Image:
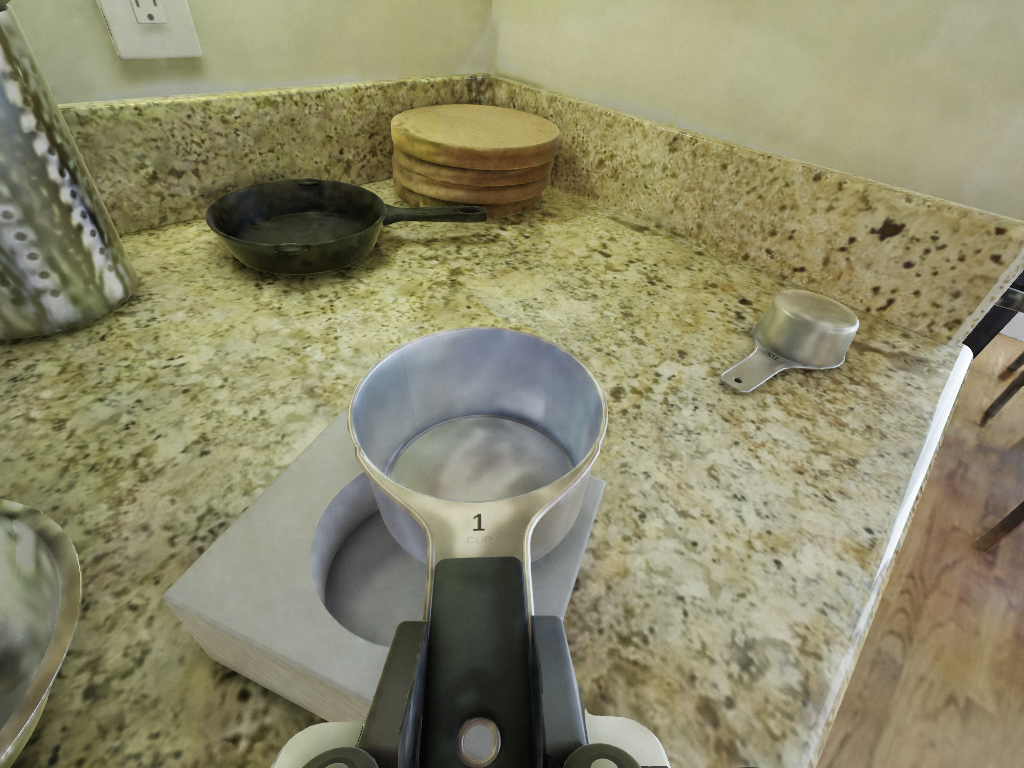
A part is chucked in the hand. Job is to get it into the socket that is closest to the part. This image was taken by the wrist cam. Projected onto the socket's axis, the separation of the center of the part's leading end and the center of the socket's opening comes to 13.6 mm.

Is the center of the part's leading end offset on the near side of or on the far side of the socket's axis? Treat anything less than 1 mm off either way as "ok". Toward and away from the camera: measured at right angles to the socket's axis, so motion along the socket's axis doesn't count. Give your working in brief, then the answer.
Bottom at (481, 483), socket at (424, 535)
Gap along the axis ≈ 13.6 mm
Pushed straight in, it lands at (480, 503)
Its miss has a component of 30.1 px to the far side
Scale that way ≈ 2.13 px/mm
Offset = 30.1 / 2.13 = 14.1 mm
Final answer: Far side

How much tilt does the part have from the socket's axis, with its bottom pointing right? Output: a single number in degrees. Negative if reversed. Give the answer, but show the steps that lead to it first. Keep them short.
Bottom at (481, 483)
50 mm back along its center line: (479, 389)
If it were straight, that would be at (487, 390)
The difference has a component of 8.3 px left
At about 2.99 px/mm, that's 8.3 / 2.99 = 2.8 mm
Its back end leans asin(2.8 / 50) = 3° that way, so its bottom points right
Final answer: 3

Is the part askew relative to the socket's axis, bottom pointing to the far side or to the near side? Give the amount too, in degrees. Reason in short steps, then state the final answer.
Bottom at (481, 483)
50 mm back along its center line: (479, 389)
If it were straight, that would be at (487, 390)
The difference has a component of 1.2 px to the far side
At about 2.01 px/mm, that's 1.2 / 2.01 = 0.6 mm
Its back end leans asin(0.6 / 50) = 1° that way, so its bottom points to the near side
Final answer: 1° to the near side

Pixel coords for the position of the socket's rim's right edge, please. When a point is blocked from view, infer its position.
(530, 532)

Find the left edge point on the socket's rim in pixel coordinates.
(312, 539)

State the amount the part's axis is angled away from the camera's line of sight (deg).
38

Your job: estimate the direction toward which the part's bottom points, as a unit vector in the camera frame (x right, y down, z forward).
[-0.02, 0.76, 0.65]
